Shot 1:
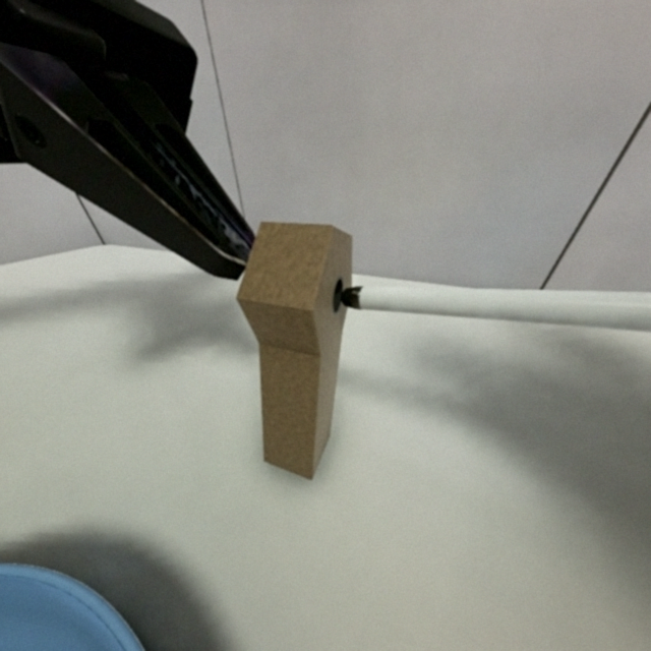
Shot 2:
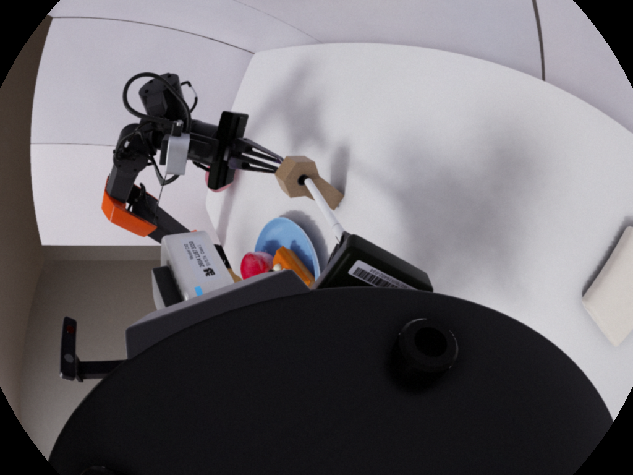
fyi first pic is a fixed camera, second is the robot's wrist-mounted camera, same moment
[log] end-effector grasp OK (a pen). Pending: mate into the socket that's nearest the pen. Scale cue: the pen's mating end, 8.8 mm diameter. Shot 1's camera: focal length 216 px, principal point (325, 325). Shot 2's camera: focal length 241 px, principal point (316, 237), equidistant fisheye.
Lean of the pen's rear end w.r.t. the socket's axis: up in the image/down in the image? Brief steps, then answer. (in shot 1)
Leading end at (341, 297)
50 mm back along its center line: (505, 305)
If it were straight, that would be at (490, 318)
The difference has a component of 13.7 px up in the image
At about 3.41 px/mm, that's 13.7 / 3.41 = 4.0 mm
Its rear end leans asin(4.0 / 50) = 5° that way, so its leading end points down in the image
=> Up
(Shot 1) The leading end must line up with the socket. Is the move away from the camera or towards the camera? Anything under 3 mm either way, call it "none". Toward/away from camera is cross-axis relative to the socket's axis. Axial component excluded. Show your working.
Shot 1: leading end at (341, 297), socket at (338, 295)
Shot 2: leading end at (305, 177), socket at (302, 180)
Let g be the gap along the axis, d the offset away from shot 1's camera, and s the offset downward in shot 1
s ≈ 0.3 mm
In shot 1 it looks 1.5 mm out along the axis: 0.97 g + 0.25 d = 1.5
In shot 2 it looks -4.3 mm across the axis (down is positive): -0.99 d + 0.13 s = -4.3
Solving: g = 0.4 mm, d = 4.4 mm
=> Towards
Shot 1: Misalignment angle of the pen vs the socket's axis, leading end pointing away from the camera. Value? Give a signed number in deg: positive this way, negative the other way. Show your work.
If it were straight, the pen would be seen about 77° from end-on
It's seen about 64° from end-on
Its rear end leans 77 - 64 = 13° towards the camera, so its leading end points away from the camera
=> 13
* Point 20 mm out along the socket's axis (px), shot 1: (393, 303)
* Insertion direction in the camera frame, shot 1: [-0.94, -0.17, 0.28]
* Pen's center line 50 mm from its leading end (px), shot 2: (320, 201)
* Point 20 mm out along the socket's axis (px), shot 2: (311, 186)
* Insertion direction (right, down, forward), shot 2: [-0.55, -0.55, 0.63]
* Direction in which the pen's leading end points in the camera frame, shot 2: [-0.34, -0.67, 0.66]
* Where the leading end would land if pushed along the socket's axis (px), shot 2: (305, 177)
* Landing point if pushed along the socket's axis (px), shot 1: (340, 297)
